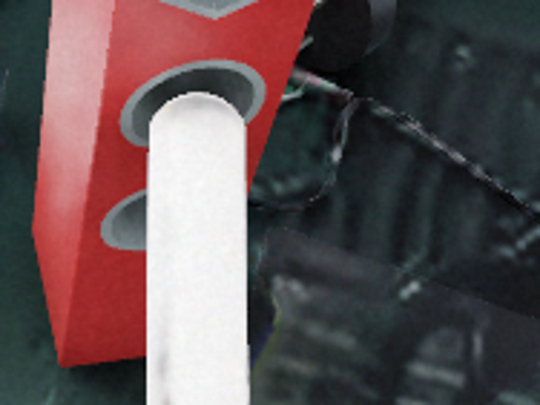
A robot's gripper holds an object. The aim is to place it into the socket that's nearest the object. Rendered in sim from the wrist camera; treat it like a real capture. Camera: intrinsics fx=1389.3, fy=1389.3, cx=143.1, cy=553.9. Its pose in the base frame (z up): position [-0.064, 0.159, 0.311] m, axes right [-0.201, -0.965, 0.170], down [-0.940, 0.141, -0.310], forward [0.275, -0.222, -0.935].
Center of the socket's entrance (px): (192, 108)
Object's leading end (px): (196, 115)
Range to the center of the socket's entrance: 26.1 cm
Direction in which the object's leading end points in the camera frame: [0.00, -0.94, 0.34]
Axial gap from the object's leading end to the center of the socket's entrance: 2.7 mm
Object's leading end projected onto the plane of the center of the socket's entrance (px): (192, 103)
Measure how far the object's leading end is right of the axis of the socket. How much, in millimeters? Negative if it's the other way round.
+0.4
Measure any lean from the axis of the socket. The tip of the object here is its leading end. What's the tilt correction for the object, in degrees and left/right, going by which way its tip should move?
11° left
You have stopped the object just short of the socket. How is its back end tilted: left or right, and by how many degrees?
Left, 11°
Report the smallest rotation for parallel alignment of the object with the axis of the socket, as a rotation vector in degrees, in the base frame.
[0, -2, 12]
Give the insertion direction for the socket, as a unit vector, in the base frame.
[1.00, 0.00, 0.00]
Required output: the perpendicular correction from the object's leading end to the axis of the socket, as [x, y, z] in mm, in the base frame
[0.0, -0.2, -1.5]
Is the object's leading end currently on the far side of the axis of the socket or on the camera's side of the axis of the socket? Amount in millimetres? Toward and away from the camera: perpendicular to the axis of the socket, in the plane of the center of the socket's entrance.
Camera's side, 1.5 mm
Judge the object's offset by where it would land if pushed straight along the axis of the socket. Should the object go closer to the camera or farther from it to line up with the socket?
Farther
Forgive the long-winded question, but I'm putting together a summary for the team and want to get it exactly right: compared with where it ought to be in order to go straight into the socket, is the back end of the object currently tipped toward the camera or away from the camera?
Toward
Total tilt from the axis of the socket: 12°
